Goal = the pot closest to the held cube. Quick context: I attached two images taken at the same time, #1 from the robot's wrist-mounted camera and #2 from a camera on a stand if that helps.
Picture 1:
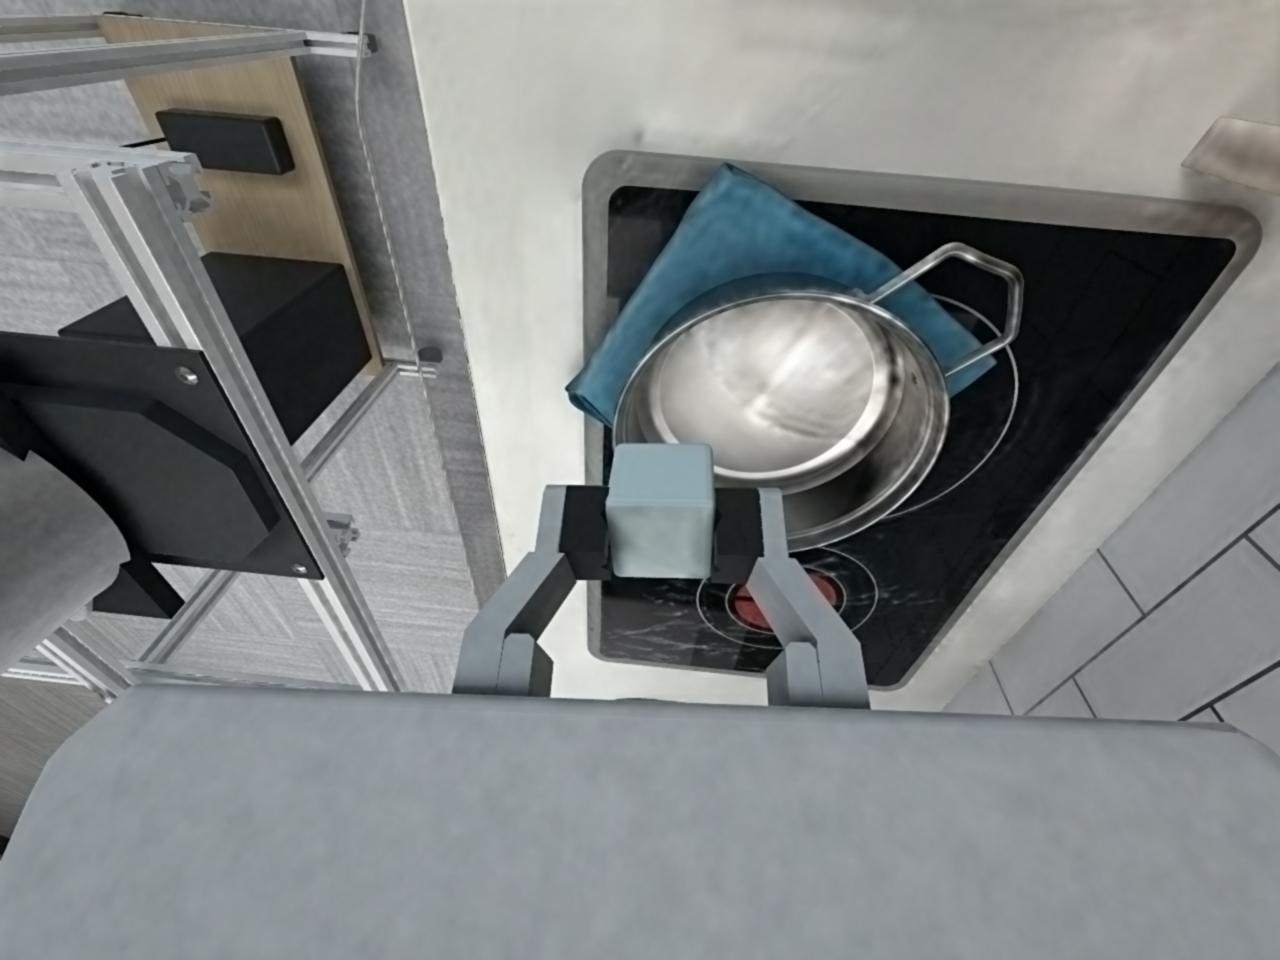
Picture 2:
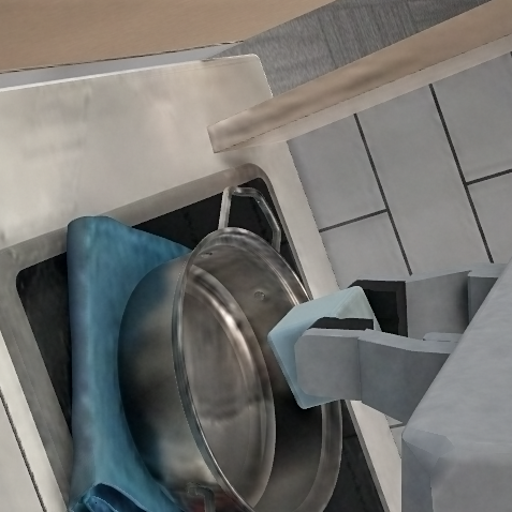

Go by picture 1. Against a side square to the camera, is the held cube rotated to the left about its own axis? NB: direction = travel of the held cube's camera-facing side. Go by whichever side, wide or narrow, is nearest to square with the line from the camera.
Yes

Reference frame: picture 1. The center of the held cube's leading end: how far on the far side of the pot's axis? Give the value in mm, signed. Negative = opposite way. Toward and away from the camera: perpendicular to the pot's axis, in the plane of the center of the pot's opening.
-15.7

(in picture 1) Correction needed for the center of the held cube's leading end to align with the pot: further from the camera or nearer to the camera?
Further

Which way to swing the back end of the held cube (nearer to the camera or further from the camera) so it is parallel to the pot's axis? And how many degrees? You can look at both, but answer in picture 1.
2 deg further

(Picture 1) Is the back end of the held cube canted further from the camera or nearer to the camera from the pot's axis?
Nearer
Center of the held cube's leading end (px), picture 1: (664, 479)
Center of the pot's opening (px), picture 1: (771, 448)
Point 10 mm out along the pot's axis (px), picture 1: (775, 469)
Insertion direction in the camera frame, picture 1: [0.08, -0.67, 0.74]
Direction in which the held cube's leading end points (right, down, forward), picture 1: [0.07, -0.64, 0.77]
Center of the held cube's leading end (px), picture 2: (295, 357)
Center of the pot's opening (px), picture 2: (267, 374)
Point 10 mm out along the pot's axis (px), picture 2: (293, 367)
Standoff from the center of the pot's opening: 29.4 mm
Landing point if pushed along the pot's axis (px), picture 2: (212, 378)
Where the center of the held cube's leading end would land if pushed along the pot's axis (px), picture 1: (669, 413)

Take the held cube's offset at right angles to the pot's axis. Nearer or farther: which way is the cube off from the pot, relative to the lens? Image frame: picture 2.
Nearer

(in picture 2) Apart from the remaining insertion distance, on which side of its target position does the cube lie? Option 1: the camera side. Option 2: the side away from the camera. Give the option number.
1
